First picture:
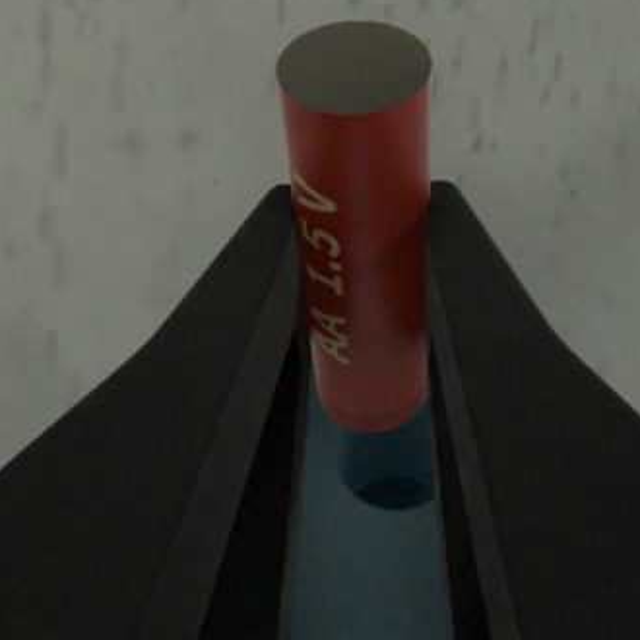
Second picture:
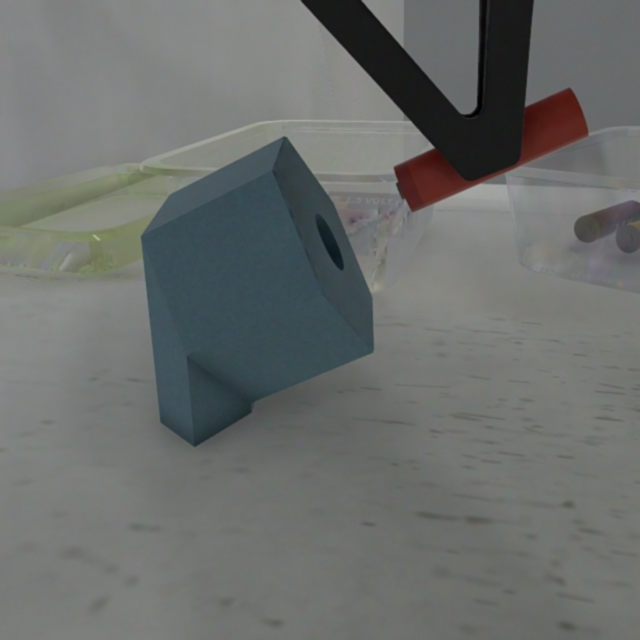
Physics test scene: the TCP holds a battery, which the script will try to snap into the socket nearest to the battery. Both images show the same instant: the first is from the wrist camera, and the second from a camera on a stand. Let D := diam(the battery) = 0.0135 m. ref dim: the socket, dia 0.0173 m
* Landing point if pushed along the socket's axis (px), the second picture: (324, 226)
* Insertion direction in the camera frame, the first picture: [0.03, 0.71, 0.70]
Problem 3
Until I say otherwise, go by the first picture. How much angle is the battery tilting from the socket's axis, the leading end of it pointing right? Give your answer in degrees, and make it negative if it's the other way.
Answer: 0.4
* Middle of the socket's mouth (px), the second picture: (329, 241)
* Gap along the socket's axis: 22.8 mm
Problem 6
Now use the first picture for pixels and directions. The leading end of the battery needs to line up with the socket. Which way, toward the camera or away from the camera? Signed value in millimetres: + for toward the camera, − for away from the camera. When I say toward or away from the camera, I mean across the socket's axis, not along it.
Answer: -4.1
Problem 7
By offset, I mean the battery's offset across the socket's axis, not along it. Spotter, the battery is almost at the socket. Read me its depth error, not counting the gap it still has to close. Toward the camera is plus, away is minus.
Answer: +4.1 mm
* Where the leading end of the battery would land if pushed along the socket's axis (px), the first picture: (377, 479)
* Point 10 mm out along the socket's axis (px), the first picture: (395, 414)
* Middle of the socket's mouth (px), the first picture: (395, 451)
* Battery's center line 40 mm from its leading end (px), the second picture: (542, 128)
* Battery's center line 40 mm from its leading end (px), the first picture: (358, 145)
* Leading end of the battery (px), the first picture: (372, 389)
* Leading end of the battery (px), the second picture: (399, 191)
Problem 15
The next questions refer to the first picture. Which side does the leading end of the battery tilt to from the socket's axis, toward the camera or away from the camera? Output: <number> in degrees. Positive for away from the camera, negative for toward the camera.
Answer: -1.3
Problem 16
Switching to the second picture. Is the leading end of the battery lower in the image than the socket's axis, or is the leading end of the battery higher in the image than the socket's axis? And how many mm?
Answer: Higher, 4.5 mm
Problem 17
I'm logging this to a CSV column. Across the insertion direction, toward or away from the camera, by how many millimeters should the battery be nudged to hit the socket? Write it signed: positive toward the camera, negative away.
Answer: 2.1
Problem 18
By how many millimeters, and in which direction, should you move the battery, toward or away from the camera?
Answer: 2.1 mm toward the camera
